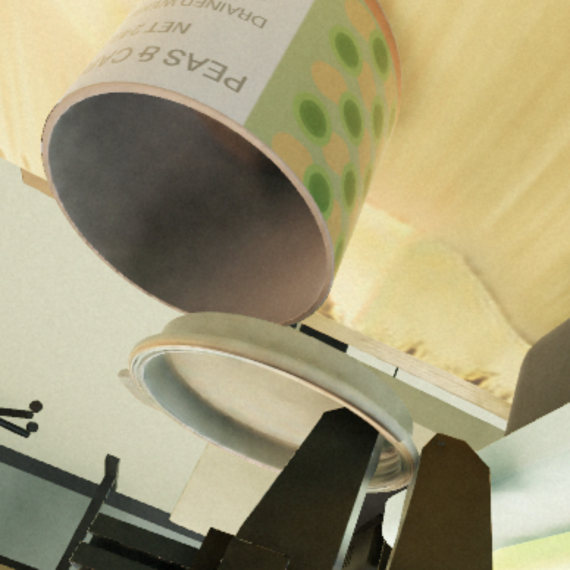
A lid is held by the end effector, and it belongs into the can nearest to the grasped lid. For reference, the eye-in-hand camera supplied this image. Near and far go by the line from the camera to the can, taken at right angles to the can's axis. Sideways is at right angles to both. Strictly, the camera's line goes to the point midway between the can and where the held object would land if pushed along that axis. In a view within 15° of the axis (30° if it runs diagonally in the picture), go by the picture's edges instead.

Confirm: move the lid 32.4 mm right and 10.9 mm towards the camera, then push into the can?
Not yet. That move goes the wrong way. Tilt the lid's rear end 5.2 deg towards the camera, pivoting on its leading end. Shift the lid 32.4 mm left and 10.9 mm towards the camera. Then guide it straight in.
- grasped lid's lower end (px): (285, 393)
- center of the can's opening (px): (189, 233)
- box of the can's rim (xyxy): [49, 93, 325, 326]
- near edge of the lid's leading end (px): (330, 344)
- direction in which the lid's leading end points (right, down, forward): [0.33, -0.87, 0.35]
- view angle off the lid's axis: 67.7 deg

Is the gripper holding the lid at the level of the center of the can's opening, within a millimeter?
no
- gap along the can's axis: 18.4 mm
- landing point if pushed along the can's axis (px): (311, 328)
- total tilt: 5.2 deg
